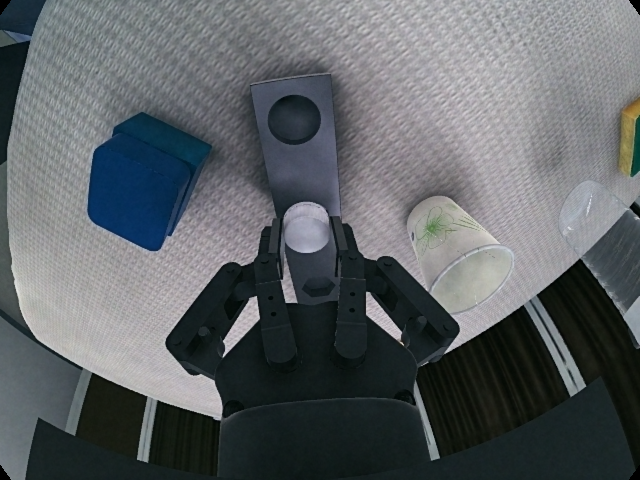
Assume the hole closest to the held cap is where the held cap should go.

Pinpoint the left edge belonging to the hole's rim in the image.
(287, 222)

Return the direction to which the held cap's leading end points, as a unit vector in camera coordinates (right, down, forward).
[-0.07, -0.63, 0.77]

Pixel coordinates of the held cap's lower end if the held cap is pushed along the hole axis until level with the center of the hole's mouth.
(305, 213)

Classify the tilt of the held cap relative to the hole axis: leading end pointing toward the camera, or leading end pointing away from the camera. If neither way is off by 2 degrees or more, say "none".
none

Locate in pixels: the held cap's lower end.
(306, 220)

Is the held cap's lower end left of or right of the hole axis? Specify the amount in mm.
Left, 1.9 mm

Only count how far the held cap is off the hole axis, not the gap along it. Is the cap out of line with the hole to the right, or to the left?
left

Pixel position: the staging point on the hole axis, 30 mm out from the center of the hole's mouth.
(310, 246)

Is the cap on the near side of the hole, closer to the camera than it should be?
Yes

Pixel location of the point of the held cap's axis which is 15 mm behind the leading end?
(306, 233)

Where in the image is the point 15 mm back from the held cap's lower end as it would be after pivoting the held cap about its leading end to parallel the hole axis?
(306, 233)

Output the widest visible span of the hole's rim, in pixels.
43 px

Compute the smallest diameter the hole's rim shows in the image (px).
35 px

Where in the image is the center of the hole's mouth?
(308, 220)
